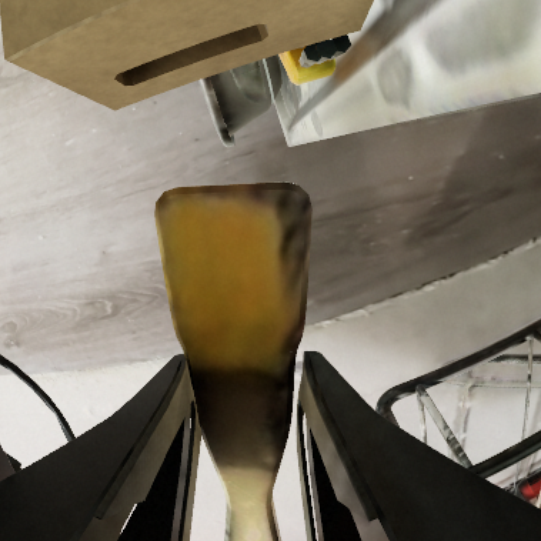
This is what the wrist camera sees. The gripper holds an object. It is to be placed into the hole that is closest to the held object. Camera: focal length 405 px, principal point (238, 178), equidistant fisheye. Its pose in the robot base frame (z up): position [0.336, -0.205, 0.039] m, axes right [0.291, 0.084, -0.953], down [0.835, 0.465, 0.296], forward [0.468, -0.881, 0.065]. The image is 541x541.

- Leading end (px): (230, 183)
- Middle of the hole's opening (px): (191, 55)
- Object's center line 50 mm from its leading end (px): (244, 387)
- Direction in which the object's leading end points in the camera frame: [-0.06, -1.00, -0.01]
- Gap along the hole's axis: 32 mm
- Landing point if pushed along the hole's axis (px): (191, 55)
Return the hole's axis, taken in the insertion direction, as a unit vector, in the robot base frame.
[-0.85, -0.52, 0.00]
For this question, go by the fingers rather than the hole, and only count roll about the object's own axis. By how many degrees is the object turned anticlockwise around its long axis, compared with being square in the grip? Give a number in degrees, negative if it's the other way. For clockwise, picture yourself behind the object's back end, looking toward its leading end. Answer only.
5
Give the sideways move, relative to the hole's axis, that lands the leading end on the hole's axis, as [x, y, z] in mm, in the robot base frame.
[0.0, -0.1, 0.0]
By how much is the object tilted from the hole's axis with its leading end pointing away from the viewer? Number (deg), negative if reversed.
-4
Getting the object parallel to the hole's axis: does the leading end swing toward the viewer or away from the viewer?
Away
